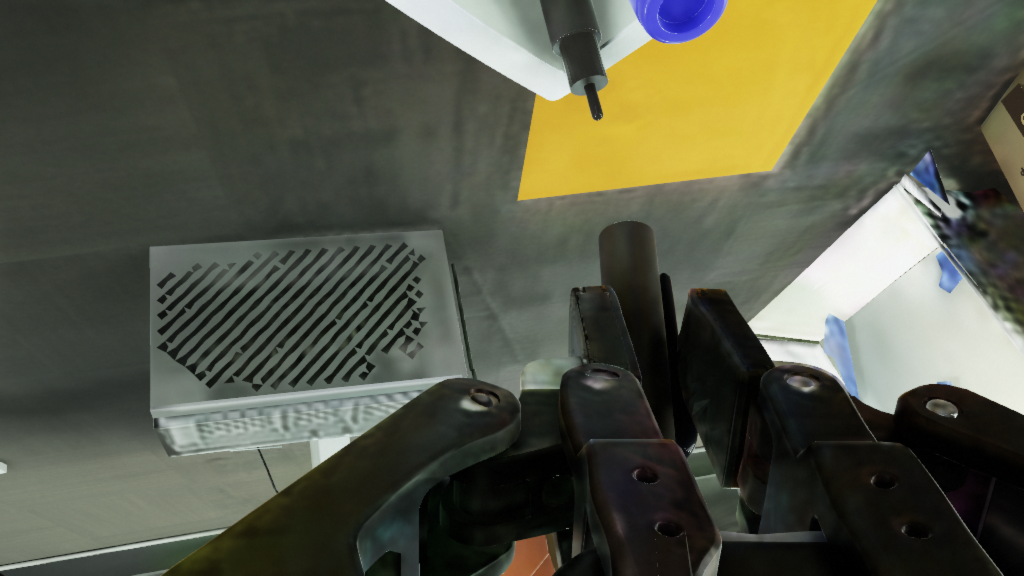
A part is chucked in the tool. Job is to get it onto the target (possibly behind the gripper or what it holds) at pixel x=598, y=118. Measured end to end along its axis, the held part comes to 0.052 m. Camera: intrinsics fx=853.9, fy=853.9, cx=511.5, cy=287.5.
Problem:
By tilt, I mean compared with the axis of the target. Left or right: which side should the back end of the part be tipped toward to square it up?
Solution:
Right
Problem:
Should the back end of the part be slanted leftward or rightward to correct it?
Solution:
It should be slanted rightward.
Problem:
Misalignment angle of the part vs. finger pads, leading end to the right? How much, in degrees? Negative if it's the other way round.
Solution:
0
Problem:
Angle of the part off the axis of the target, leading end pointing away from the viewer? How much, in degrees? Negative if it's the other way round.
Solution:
9
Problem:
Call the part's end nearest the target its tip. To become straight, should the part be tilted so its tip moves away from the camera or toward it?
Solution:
It should be tilted so its tip moves toward the camera.
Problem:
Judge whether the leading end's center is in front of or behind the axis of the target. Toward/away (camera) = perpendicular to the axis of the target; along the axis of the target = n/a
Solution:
Behind
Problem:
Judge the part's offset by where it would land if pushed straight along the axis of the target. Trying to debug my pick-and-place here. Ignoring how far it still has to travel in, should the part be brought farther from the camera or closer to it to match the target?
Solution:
Closer
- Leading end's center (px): (626, 236)
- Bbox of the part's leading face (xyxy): [598, 219, 654, 252]
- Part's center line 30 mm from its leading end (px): (637, 357)
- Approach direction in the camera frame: [-0.18, -0.89, 0.43]
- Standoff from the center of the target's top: 29.4 mm
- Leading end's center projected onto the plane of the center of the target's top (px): (596, 129)
